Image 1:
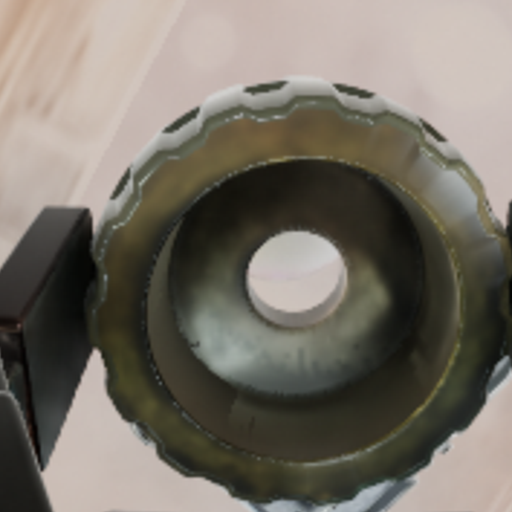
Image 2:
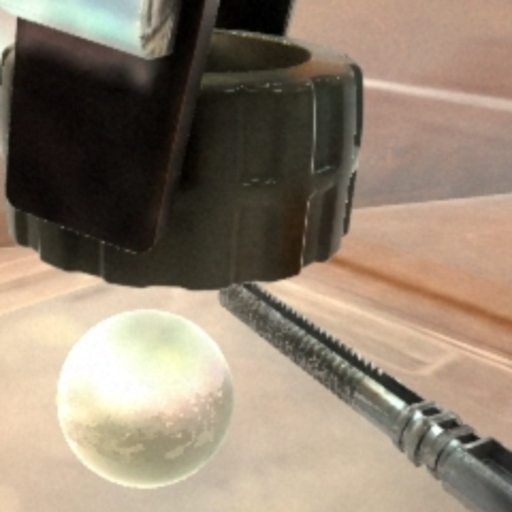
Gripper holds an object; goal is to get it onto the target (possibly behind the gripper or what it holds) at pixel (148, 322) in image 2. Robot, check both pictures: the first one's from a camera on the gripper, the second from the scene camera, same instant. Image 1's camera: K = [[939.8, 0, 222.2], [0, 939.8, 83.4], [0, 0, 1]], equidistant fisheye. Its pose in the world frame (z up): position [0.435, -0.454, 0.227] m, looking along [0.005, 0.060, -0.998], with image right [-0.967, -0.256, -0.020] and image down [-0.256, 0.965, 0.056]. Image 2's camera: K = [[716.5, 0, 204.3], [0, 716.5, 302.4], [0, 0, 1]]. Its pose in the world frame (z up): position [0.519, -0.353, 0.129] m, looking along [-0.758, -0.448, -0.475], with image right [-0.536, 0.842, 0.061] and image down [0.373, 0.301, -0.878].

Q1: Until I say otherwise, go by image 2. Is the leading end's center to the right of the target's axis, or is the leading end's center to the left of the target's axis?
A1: Right

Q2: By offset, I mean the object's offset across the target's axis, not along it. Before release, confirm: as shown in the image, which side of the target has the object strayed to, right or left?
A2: Right

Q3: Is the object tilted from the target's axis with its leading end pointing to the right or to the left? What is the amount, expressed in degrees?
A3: 1° right

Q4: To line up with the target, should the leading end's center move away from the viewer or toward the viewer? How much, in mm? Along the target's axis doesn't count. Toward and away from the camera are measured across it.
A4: 1 mm away

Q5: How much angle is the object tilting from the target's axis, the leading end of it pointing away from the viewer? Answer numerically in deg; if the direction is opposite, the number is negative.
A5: 0

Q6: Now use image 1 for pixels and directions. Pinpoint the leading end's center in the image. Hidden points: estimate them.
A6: (293, 265)

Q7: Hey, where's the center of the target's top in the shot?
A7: (281, 208)

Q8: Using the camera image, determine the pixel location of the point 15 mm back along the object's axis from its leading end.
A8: (298, 288)

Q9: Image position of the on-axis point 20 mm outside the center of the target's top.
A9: (287, 231)

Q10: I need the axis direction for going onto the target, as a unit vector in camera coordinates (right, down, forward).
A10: [0.02, -0.06, 1.00]

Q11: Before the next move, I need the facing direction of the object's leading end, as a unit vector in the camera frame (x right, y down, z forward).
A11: [0.02, -0.04, 1.00]

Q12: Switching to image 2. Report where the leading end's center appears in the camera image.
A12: (179, 217)

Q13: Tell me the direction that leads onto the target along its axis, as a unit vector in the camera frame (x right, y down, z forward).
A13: [-0.06, 0.88, 0.47]

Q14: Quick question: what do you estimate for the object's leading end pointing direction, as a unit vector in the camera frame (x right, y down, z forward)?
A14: [-0.04, 0.88, 0.47]

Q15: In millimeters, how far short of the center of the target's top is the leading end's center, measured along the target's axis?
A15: 23 mm

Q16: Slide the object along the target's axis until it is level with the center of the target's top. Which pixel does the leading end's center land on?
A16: (173, 325)

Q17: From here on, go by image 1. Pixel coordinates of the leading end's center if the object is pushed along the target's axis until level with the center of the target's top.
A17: (287, 234)

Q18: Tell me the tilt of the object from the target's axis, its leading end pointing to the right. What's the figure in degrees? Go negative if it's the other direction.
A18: 0
